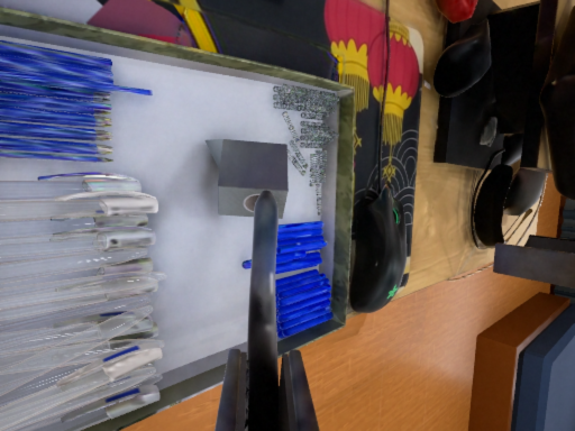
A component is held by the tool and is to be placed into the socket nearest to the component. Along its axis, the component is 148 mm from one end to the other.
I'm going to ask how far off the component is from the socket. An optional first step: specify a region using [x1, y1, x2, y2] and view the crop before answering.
[210, 90, 370, 250]
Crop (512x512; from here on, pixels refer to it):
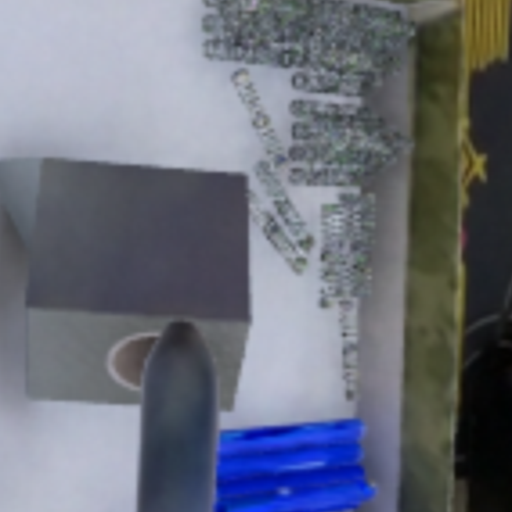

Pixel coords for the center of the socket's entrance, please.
(154, 363)

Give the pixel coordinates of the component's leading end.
(181, 331)

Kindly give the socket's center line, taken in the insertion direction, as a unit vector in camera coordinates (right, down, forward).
[-0.02, -0.81, 0.59]

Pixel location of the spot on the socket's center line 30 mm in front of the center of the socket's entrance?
(149, 497)

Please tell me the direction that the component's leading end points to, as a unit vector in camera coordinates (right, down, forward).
[-0.02, -0.74, 0.67]

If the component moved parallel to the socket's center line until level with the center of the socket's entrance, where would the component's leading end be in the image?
(181, 290)

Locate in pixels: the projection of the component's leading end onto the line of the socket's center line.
(152, 403)

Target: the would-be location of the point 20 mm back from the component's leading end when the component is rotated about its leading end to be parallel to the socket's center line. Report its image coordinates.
(179, 426)

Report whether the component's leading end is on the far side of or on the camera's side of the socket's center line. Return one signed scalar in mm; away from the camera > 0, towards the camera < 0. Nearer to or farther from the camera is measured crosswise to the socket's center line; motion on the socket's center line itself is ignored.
-21.2

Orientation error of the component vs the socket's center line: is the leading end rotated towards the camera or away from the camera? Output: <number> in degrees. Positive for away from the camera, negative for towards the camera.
+6

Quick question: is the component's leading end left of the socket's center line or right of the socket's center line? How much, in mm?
4.7 mm right

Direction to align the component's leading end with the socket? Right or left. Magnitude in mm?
4.7 mm left

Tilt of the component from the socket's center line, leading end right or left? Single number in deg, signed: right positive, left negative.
0
